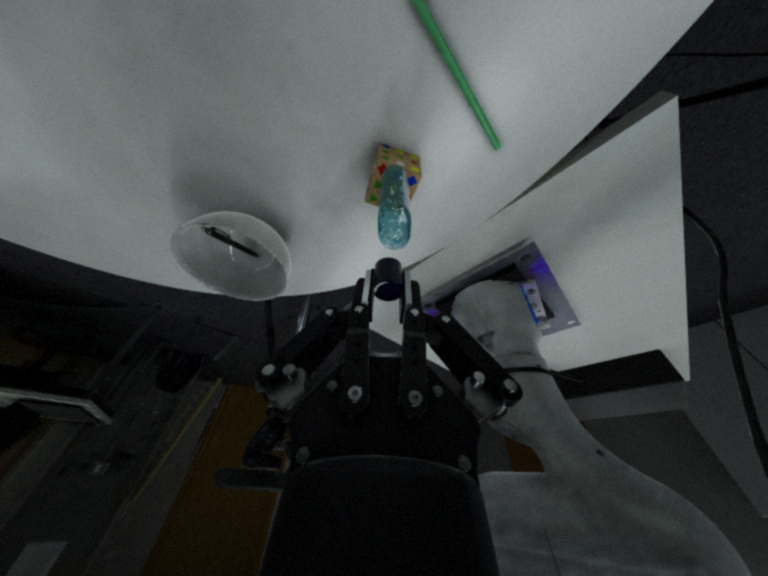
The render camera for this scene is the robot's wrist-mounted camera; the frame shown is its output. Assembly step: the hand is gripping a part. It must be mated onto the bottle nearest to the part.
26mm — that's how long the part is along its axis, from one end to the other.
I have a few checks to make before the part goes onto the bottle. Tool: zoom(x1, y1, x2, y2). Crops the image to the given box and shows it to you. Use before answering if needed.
zoom(330, 190, 450, 310)
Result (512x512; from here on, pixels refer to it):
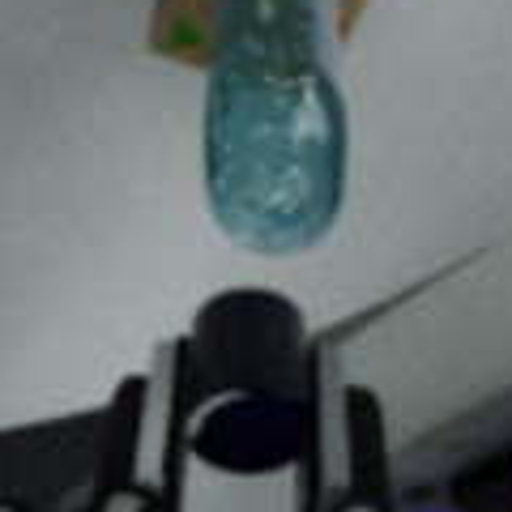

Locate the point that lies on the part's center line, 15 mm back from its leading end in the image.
[249, 387]

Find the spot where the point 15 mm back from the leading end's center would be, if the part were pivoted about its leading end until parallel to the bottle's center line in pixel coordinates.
[247, 389]

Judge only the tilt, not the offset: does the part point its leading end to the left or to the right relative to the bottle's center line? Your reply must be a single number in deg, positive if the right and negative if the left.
-1

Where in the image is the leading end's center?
[248, 331]

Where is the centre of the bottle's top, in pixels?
[271, 175]

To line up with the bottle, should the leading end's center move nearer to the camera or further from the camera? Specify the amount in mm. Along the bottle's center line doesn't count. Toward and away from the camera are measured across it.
8 mm nearer

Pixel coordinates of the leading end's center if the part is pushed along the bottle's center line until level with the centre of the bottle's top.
[252, 205]
